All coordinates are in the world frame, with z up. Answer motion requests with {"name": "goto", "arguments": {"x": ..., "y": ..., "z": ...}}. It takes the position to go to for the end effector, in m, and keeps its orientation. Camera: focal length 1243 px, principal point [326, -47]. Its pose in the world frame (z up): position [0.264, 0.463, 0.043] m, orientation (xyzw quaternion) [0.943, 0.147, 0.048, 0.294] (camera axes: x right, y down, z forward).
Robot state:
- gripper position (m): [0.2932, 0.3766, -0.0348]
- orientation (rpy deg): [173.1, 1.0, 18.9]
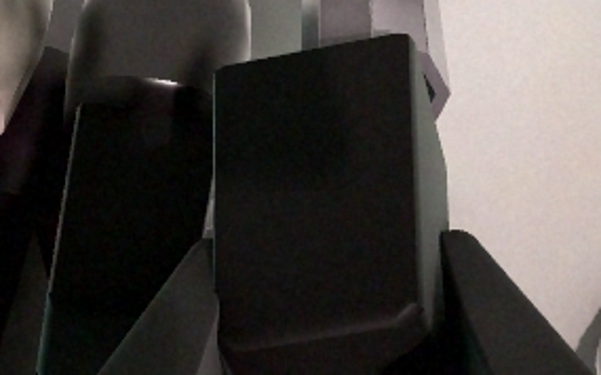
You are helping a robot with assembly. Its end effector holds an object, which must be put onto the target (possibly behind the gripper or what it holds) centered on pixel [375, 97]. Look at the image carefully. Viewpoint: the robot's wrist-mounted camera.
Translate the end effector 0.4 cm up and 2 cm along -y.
{"name": "goto", "arguments": {"x": 0.2932, "y": 0.3566, "z": -0.0308}}

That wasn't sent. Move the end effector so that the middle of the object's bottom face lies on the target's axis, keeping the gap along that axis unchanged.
{"name": "goto", "arguments": {"x": 0.2972, "y": 0.3779, "z": -0.0348}}

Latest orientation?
[173.1, 1.0, 18.9]
